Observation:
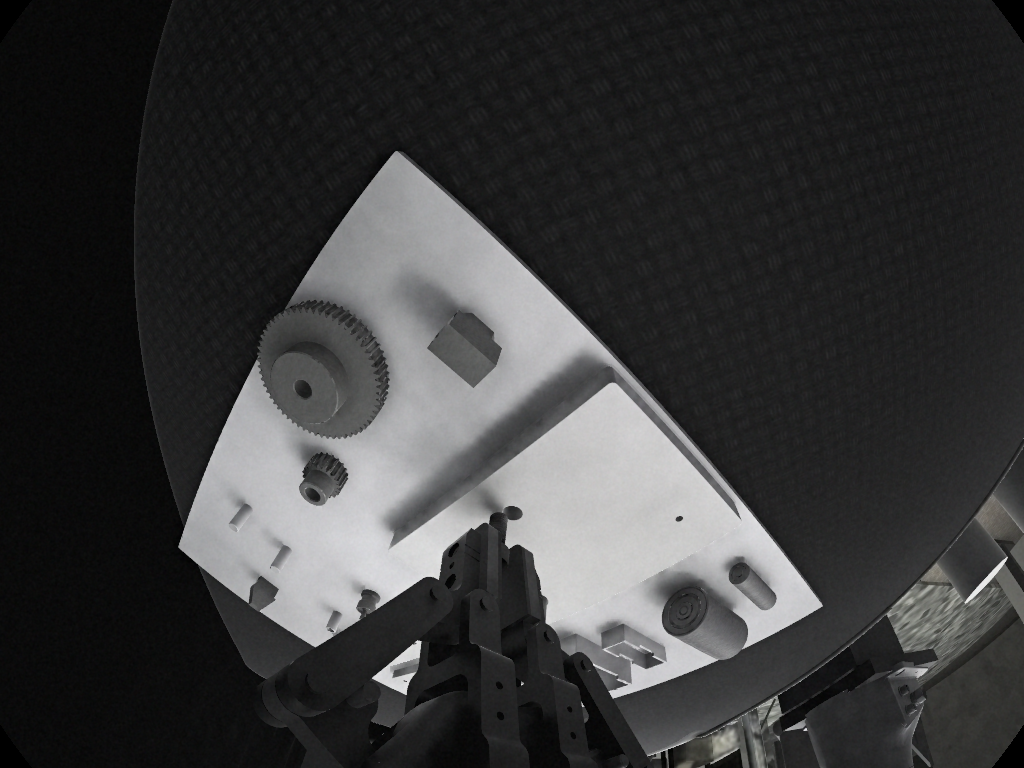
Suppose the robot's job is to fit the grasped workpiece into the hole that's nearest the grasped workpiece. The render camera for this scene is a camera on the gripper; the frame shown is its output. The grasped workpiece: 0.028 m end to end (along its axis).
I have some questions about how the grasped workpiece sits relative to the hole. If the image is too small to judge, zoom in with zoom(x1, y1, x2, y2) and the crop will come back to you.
zoom(460, 450, 560, 550)
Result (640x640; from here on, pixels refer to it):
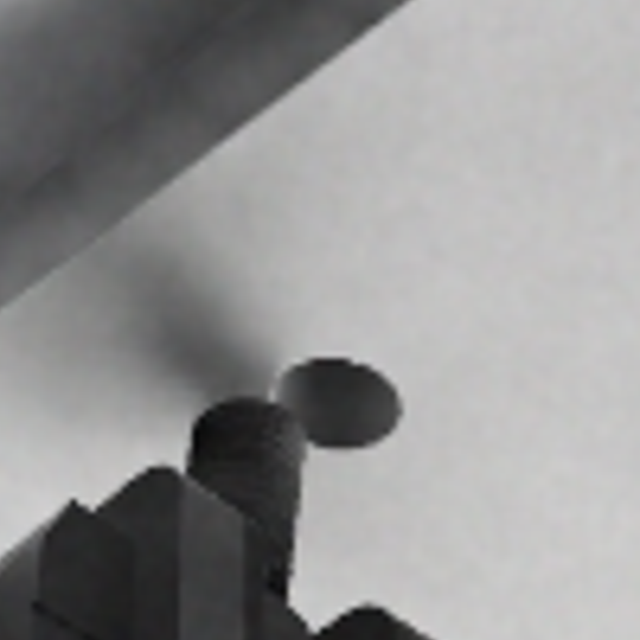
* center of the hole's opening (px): (335, 405)
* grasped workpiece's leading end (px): (249, 436)
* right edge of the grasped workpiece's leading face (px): (306, 444)
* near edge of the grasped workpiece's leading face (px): (255, 394)
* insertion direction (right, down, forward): [0.11, -0.46, 0.88]
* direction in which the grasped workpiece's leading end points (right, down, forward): [0.07, -0.41, 0.91]
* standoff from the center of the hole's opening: 3.5 mm
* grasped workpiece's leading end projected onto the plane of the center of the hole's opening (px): (255, 401)
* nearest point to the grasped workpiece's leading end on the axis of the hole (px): (330, 440)
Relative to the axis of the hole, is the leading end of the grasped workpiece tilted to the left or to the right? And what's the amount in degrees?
left, 1.8°
